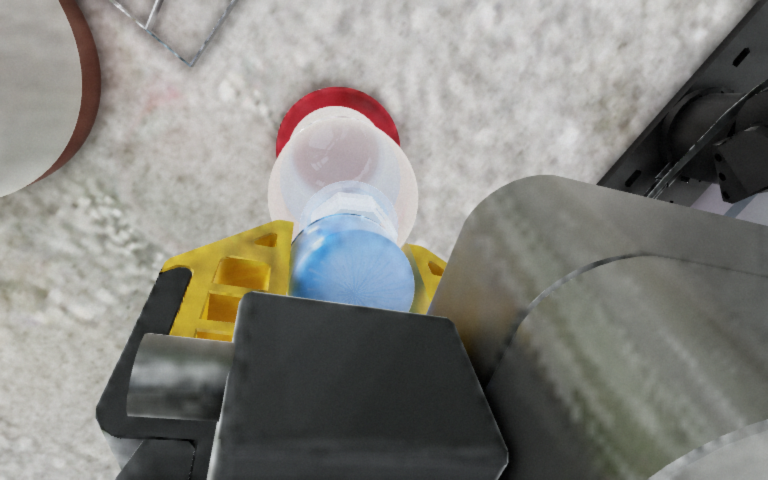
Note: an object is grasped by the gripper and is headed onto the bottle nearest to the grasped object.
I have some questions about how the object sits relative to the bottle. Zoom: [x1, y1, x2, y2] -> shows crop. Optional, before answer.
[250, 160, 440, 350]
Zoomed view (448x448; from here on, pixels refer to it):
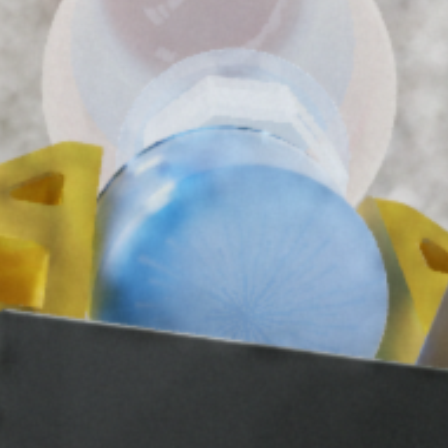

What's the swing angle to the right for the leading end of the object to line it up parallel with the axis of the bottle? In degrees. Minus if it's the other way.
7

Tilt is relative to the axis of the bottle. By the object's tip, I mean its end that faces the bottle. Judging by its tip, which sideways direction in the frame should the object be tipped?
Right

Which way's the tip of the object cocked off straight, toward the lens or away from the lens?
Away

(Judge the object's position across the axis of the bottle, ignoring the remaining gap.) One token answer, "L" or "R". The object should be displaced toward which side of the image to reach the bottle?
R

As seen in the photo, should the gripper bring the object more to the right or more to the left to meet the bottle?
It should bring it more to the right.

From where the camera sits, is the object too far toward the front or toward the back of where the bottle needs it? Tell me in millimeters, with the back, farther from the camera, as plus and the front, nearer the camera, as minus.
+3.8 mm

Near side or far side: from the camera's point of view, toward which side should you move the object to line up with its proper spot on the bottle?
Near side

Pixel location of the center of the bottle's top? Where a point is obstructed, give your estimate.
[241, 208]

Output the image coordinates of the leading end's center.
[218, 258]

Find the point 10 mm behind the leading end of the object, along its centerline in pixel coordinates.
[232, 286]

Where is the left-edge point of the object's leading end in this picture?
[79, 282]

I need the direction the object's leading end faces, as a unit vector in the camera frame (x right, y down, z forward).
[-0.22, -0.25, 0.94]

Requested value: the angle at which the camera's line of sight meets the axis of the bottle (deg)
19 degrees

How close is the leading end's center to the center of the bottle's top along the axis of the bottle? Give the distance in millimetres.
6.0 mm

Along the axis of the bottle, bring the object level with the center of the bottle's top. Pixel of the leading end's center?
[217, 241]
